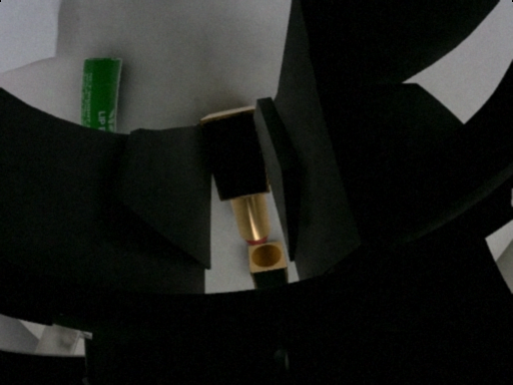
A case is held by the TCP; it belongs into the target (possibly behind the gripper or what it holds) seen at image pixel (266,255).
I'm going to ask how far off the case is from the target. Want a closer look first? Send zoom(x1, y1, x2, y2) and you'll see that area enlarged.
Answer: zoom(190, 100, 430, 340)
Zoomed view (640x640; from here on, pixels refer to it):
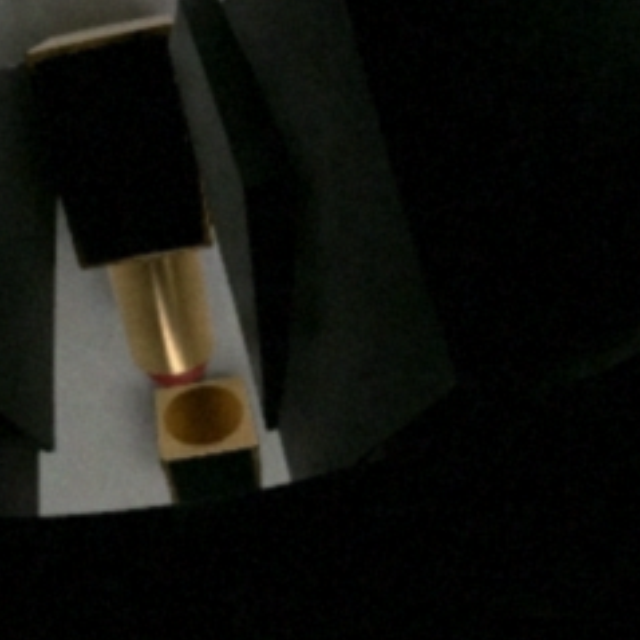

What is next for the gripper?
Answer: Tilt the case's tail end 6 degrees nearer to the camera, pivoting on its leading end. Move the case 3.4 mm to the right and 6.4 mm further from the camera. Then push it straight in.

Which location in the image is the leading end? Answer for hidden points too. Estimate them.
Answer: (178, 368)

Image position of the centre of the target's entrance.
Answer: (203, 414)

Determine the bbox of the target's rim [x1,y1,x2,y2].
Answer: [163, 385, 243, 445]

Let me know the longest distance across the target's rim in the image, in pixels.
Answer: 80 px

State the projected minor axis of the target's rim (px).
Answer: 59 px

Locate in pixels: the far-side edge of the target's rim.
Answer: (197, 386)

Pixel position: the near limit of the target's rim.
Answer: (209, 444)

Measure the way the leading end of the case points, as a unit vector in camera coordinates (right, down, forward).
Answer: [0.18, 0.89, 0.43]

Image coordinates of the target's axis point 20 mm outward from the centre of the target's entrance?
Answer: (191, 354)

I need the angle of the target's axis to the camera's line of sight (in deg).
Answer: 42 degrees

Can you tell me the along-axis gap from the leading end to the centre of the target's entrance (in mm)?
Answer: 22.8 mm

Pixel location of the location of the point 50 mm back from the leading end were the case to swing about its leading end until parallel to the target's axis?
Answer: (129, 143)

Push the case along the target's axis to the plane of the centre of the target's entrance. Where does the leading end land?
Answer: (193, 437)
